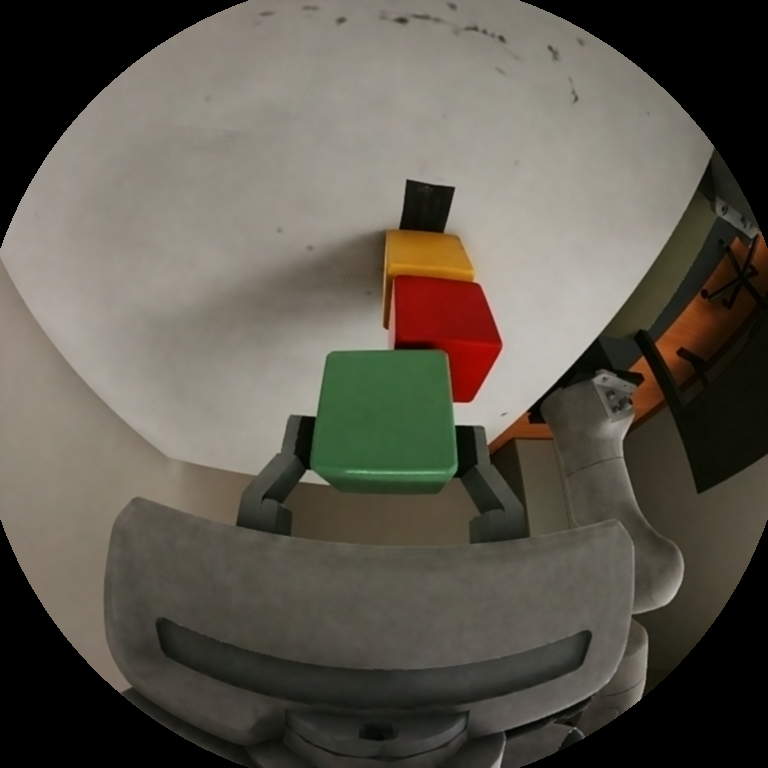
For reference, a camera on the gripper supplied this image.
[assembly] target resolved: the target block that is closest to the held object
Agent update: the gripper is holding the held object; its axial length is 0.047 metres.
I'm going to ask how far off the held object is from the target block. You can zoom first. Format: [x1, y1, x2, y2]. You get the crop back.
[220, 270, 590, 640]
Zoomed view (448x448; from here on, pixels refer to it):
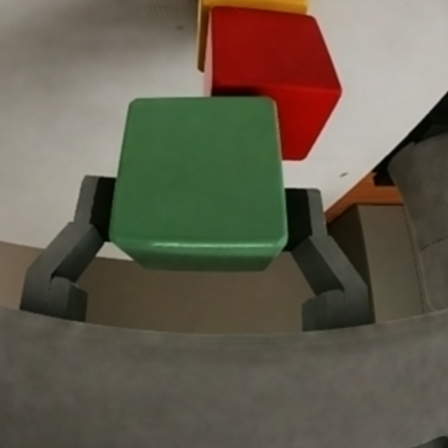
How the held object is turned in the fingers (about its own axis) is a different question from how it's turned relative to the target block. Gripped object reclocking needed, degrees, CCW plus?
-7°
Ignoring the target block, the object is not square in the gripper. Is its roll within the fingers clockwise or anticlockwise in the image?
Anticlockwise
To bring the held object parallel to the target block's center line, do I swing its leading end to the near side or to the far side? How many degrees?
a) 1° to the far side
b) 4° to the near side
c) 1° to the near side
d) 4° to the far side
d
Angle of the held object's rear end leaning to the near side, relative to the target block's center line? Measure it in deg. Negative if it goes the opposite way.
-4
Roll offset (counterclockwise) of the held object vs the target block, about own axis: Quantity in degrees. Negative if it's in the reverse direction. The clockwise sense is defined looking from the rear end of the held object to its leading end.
6
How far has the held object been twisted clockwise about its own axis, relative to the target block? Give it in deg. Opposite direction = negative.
-6
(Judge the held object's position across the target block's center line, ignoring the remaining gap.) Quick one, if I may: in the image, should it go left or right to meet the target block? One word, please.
right
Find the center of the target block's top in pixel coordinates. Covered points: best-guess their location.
[267, 129]
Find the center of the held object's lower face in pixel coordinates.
[204, 133]
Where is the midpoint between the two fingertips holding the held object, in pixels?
[202, 187]
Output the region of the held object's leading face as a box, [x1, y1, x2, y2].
[128, 94, 275, 162]
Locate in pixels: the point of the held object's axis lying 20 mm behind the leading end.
[203, 183]
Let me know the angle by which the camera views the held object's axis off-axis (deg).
58
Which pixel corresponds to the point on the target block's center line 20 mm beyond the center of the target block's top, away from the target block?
[272, 175]
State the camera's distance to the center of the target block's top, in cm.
13.0 cm
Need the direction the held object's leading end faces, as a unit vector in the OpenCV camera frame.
[0.03, -0.86, 0.51]
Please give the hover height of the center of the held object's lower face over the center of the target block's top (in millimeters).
2.3
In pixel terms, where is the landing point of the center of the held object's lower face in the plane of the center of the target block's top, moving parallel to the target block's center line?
[204, 128]
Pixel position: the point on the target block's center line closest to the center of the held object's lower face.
[268, 134]
